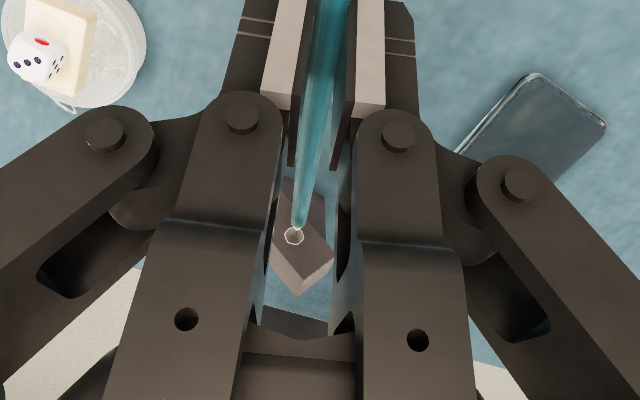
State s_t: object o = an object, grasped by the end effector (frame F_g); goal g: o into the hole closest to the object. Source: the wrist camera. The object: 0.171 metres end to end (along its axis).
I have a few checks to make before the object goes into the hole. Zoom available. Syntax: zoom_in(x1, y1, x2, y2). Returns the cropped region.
zoom_in(230, 180, 330, 280)
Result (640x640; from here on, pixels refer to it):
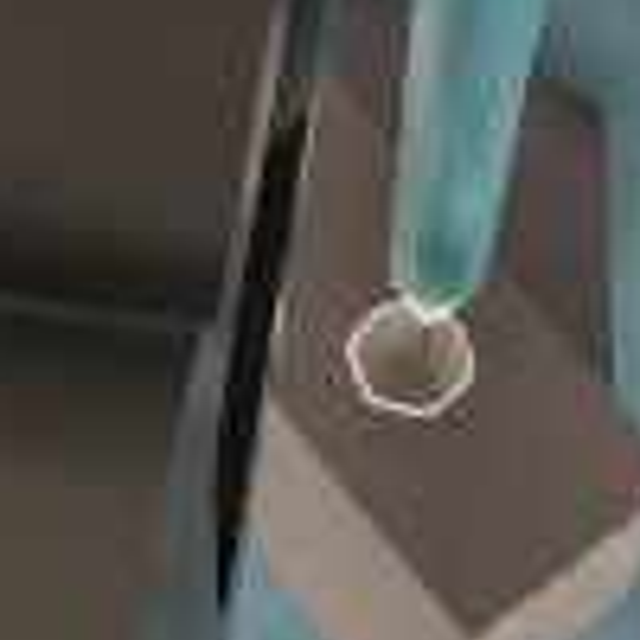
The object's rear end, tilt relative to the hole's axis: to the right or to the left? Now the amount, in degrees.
2° left
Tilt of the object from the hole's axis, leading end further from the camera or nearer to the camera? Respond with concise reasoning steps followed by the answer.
If it were straight, the object would be seen about 27° from end-on
It's seen about 18° from end-on
Its rear end leans 27 - 18 = 9° nearer to the camera, so its leading end points further from the camera
So: further
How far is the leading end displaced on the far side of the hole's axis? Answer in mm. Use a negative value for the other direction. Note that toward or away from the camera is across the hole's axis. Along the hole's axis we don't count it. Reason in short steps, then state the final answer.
Leading end at [427, 326], hole at [411, 357]
Gap along the axis ≈ 5.8 mm
Pushed straight in, it lands at [418, 357]
Its miss has a component of 2.5 px further from the camera
Scale that way ≈ 11.08 px/mm
Offset = 2.5 / 11.08 = 0.2 mm
So: 0.2
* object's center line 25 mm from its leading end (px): [444, 221]
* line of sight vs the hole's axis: 26°
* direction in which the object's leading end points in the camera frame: [-0.10, 0.37, 0.92]
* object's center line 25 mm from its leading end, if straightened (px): [471, 177]
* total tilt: 9°
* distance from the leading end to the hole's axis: 0.6 mm
